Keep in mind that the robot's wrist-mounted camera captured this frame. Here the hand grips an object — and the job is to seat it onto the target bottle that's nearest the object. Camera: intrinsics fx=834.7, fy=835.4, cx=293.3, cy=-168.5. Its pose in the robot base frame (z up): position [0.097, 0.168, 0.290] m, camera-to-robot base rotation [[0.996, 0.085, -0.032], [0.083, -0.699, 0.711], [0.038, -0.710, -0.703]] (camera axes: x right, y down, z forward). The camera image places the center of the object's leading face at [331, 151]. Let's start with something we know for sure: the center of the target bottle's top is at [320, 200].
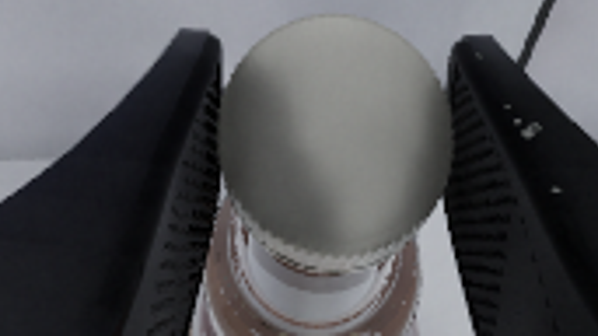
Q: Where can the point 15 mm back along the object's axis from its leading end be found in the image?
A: [335, 125]

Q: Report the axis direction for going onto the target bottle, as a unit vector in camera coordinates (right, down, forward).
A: [-0.04, 0.71, 0.70]

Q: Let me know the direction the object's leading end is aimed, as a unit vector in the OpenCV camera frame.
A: [0.00, 0.55, 0.84]

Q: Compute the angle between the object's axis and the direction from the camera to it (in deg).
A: 13°

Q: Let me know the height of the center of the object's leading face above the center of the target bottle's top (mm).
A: 8.6 mm

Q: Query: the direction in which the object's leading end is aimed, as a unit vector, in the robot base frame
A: [0.02, 0.21, -0.98]

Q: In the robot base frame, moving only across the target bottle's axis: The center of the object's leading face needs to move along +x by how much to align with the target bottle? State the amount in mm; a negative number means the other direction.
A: -0.8

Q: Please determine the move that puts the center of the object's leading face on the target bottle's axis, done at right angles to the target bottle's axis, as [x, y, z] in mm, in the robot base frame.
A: [-0.8, -3.7, 0.0]

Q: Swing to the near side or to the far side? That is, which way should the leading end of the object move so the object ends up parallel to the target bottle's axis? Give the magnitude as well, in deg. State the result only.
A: near side, 12°

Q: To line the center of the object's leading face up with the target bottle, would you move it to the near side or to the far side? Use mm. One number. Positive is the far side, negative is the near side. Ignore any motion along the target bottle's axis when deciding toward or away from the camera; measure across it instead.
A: -3.8

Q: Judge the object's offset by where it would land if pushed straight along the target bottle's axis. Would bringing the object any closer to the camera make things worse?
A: No
